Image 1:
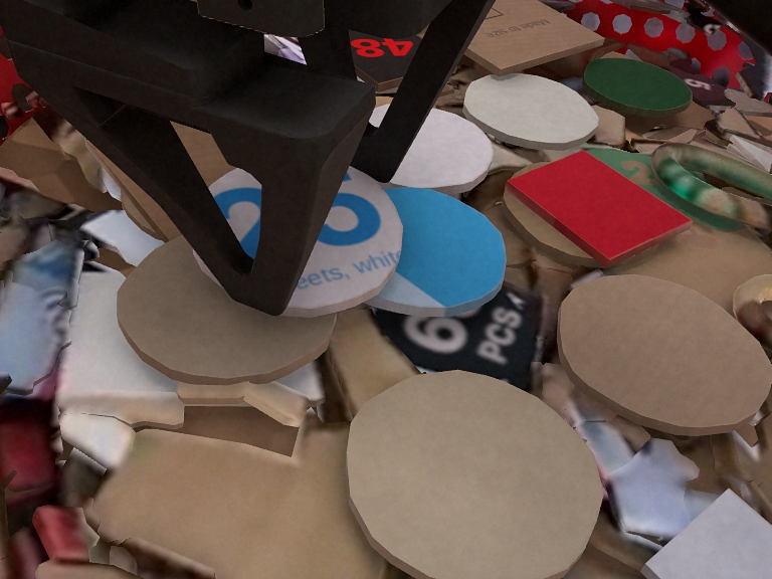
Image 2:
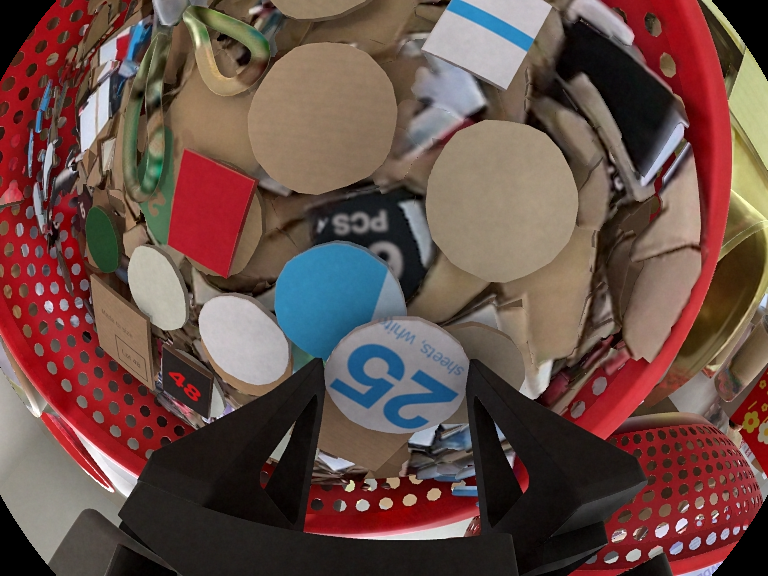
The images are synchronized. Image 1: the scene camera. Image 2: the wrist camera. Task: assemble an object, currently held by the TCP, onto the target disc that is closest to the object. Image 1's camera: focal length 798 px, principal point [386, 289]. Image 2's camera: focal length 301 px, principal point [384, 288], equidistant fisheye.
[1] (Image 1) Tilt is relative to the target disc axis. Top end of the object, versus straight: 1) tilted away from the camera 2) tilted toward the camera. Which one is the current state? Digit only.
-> 2

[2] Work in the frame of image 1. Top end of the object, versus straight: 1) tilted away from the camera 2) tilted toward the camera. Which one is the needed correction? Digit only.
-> 1

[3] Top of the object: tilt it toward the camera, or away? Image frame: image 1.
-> Away

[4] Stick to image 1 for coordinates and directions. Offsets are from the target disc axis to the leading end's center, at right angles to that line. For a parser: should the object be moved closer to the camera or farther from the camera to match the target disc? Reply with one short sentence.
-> It should be moved closer to the camera.

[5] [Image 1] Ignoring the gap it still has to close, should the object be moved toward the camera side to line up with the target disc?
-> Yes

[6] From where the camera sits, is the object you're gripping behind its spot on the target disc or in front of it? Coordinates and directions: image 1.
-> Behind

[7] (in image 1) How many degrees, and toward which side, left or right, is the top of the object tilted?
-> 2 degrees, right

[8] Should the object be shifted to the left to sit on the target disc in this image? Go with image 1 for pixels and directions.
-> Yes

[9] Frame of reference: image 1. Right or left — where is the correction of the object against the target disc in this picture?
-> Left
